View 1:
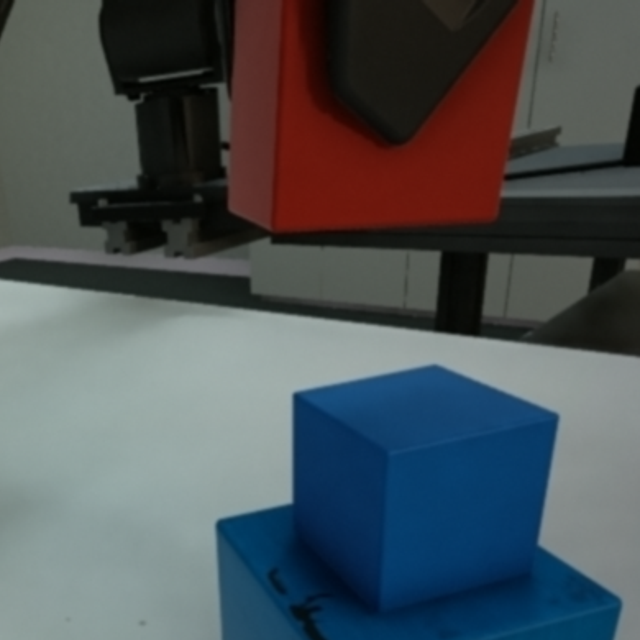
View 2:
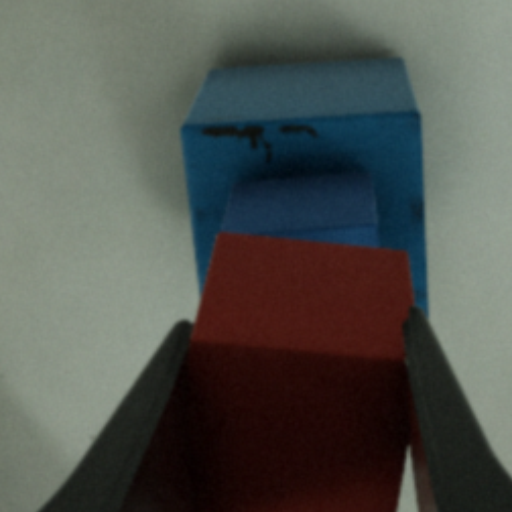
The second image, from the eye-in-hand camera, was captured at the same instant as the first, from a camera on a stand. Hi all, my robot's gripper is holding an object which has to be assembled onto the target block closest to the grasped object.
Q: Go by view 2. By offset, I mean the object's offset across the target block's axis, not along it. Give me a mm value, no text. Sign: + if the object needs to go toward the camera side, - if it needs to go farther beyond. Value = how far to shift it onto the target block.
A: -12.4

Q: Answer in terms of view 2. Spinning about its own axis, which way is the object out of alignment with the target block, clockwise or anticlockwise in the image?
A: It's out clockwise.

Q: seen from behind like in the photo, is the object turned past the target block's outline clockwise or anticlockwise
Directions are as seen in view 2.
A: clockwise

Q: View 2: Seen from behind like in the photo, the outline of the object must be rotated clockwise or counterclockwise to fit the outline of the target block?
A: counterclockwise

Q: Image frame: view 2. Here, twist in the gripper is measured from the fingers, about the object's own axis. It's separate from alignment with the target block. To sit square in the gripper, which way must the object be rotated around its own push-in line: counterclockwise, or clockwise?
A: It must be rotated counterclockwise, by 10 degrees.

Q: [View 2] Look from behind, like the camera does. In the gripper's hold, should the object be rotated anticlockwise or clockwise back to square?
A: It should be rotated anticlockwise by 10 degrees.

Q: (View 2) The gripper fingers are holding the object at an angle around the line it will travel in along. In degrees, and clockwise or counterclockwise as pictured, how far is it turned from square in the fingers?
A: 10 degrees, clockwise

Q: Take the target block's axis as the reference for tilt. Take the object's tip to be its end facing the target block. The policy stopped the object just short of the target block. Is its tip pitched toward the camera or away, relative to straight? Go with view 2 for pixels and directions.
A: Its tip is pitched toward the camera.
